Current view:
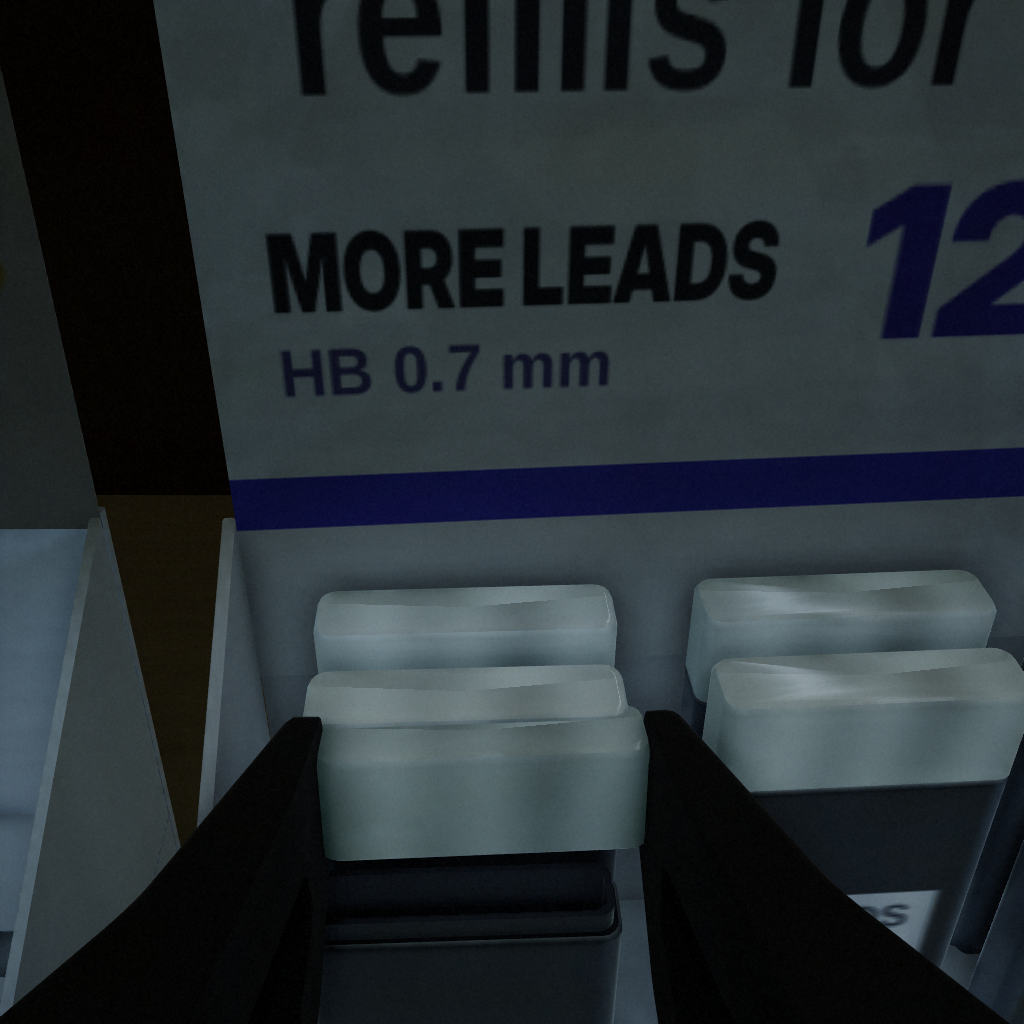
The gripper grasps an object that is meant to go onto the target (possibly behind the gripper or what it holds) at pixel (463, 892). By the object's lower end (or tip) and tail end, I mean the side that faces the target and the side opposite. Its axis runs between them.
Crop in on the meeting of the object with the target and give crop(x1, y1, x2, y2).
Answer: crop(180, 414, 790, 1024)
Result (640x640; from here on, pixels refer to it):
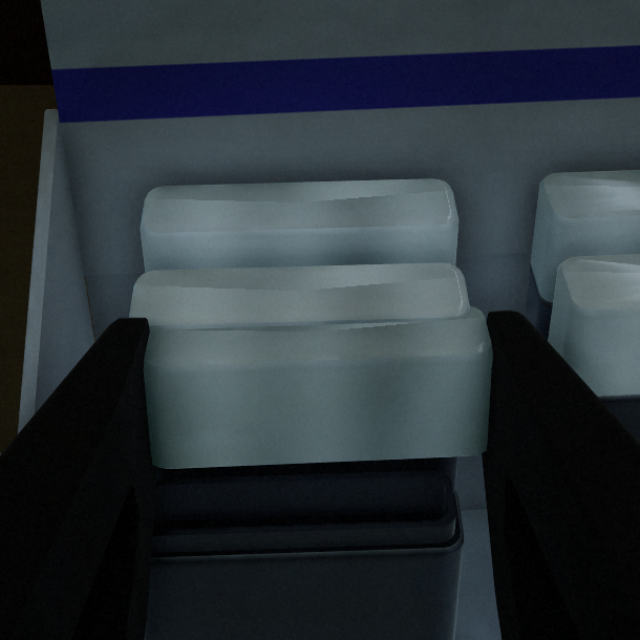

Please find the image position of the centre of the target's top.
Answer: (297, 502)

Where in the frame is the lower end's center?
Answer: (319, 435)

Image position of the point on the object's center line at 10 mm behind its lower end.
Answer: (317, 349)

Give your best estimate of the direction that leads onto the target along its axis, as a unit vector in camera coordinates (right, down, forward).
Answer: [-0.01, 0.84, 0.55]

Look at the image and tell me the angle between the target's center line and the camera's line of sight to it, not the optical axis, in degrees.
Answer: 38 degrees

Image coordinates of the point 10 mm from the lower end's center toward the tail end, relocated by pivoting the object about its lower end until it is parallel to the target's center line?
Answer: (319, 360)

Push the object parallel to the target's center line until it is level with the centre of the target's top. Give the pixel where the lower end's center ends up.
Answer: (319, 473)

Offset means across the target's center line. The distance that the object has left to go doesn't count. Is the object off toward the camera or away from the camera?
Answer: away from the camera

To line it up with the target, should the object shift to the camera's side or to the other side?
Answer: the camera's side

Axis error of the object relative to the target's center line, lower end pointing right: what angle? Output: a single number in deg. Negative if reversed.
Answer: 1

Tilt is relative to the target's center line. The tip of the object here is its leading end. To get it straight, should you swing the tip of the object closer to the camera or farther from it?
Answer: farther

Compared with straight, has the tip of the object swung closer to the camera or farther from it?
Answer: closer

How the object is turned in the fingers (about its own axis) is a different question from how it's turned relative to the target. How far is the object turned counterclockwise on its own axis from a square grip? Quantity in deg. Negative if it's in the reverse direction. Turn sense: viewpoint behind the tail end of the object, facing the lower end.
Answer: 1
